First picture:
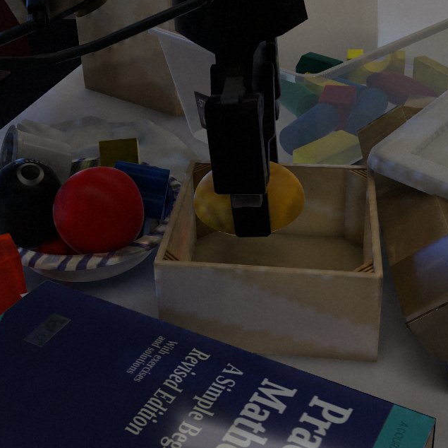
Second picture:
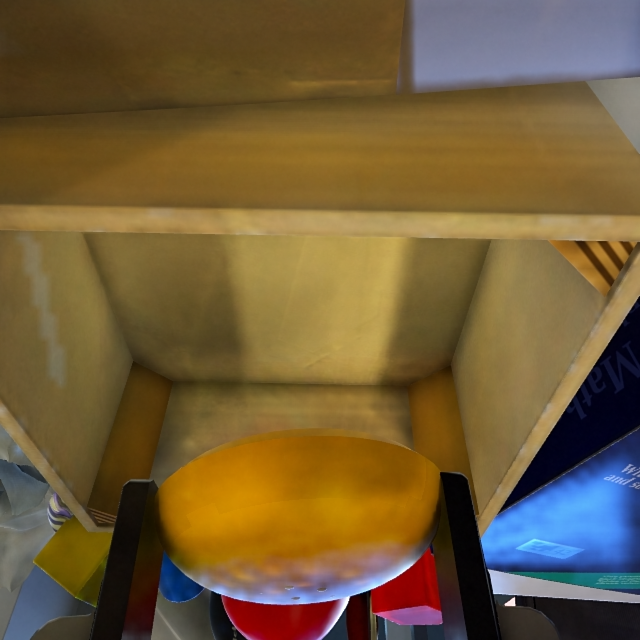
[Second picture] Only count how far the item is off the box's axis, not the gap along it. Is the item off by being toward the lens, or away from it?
Away from the lens, 14.4 mm.
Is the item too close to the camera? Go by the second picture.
No.
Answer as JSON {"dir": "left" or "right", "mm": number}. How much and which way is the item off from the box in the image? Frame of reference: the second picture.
{"dir": "right", "mm": 7.3}
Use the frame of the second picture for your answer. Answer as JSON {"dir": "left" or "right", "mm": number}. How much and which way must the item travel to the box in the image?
{"dir": "left", "mm": 7.3}
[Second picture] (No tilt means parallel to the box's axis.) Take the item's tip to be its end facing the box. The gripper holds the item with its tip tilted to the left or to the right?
The tip is tilted to the left.
